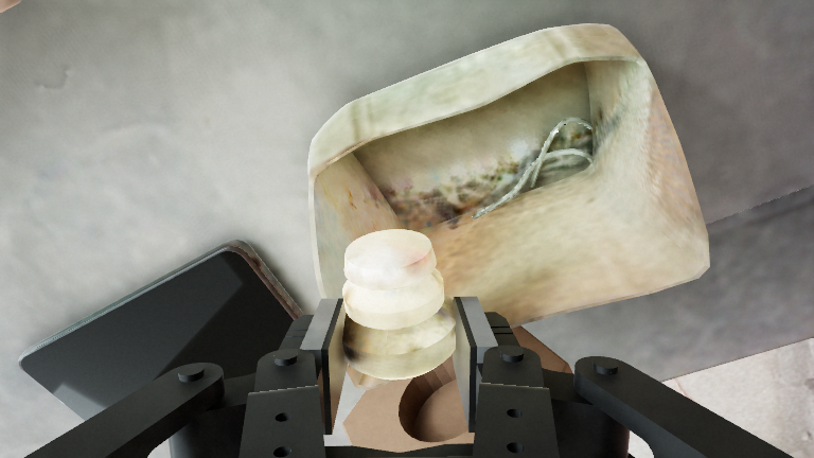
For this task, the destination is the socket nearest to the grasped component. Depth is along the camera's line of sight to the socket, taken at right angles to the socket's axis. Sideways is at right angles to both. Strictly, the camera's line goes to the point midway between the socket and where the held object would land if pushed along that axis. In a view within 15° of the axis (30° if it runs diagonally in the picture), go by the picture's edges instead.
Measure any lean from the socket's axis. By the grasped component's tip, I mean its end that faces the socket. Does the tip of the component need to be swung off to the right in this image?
Yes.
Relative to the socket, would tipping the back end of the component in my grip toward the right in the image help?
No
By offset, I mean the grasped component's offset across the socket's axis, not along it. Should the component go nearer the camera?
No
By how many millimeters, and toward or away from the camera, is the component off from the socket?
21.3 mm toward the camera.
